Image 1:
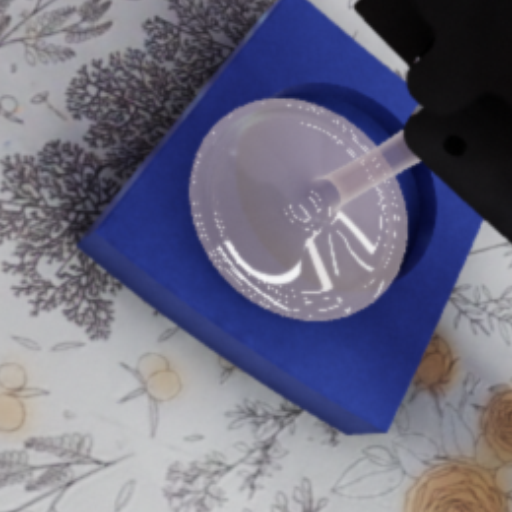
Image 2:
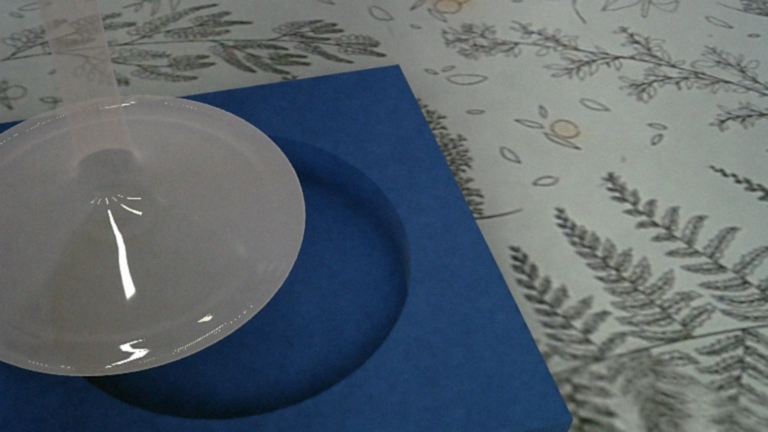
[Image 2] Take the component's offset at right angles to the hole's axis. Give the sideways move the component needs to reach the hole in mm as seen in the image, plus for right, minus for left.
+18.7 mm
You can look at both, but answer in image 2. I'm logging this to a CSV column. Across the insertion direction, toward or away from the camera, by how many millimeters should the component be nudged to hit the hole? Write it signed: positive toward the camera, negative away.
8.2
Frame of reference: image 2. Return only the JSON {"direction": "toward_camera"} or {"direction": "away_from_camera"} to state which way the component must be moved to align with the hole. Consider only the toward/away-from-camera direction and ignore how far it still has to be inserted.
{"direction": "toward_camera"}
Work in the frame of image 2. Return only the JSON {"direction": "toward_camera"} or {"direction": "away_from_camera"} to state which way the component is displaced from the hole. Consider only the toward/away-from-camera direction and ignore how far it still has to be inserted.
{"direction": "away_from_camera"}
